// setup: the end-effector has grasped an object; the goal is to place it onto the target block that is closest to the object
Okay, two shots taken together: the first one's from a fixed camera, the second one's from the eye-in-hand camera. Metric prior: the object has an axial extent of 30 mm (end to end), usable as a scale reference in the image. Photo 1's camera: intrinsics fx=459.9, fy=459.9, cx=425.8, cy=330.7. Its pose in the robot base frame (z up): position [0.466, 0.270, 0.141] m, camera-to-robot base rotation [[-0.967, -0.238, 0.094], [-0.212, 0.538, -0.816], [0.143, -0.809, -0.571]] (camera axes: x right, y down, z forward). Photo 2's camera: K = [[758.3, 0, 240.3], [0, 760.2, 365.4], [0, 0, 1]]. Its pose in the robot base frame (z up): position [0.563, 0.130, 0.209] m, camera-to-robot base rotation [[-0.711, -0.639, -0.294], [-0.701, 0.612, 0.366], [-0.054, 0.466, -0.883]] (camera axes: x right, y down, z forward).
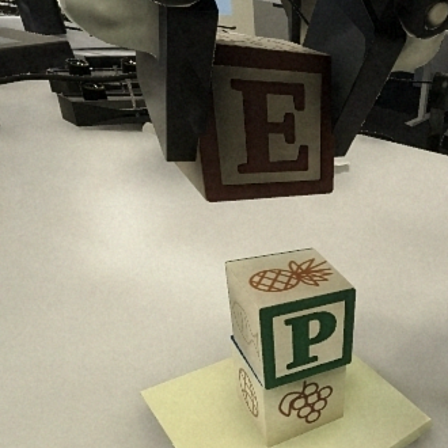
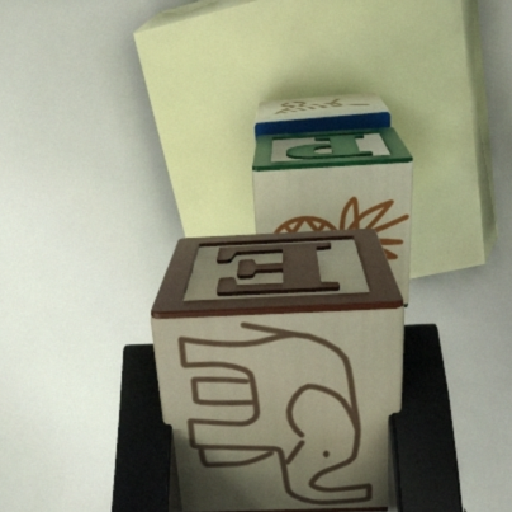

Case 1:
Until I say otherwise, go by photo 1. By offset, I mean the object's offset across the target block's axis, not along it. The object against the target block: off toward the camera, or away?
toward the camera
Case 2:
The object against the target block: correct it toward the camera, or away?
away
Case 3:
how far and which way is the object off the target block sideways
8.4 mm left
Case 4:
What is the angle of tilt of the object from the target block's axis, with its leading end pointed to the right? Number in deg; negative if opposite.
-0.2
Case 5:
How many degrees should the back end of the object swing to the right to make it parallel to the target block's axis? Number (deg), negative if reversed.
-0.2
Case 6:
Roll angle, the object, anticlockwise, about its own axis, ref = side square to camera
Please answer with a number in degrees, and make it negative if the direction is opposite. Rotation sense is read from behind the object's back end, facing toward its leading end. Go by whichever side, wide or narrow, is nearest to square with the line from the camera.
18.0
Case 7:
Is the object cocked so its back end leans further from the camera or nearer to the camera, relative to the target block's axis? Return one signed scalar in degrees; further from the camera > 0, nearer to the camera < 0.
1.4
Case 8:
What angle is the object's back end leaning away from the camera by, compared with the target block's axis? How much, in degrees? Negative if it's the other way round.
1.4
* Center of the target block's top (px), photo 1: (290, 274)
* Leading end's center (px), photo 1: (252, 178)
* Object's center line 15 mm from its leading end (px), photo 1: (248, 113)
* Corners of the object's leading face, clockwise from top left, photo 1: (173, 163), (286, 159), (333, 193), (206, 203)
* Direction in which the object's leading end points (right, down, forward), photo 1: [-0.14, 0.82, 0.55]
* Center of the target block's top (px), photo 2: (333, 240)
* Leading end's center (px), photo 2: (280, 323)
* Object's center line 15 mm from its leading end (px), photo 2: (280, 366)
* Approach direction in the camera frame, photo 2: [0.05, -0.47, 0.88]
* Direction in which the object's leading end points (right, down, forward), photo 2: [0.04, -0.45, 0.89]
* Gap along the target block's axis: 30.8 mm
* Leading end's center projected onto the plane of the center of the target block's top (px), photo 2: (281, 257)
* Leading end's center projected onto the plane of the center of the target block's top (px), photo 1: (260, 285)
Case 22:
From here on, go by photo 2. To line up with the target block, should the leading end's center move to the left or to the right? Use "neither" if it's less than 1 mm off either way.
Right
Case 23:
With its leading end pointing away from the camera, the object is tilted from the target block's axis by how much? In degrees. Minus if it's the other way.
1.2
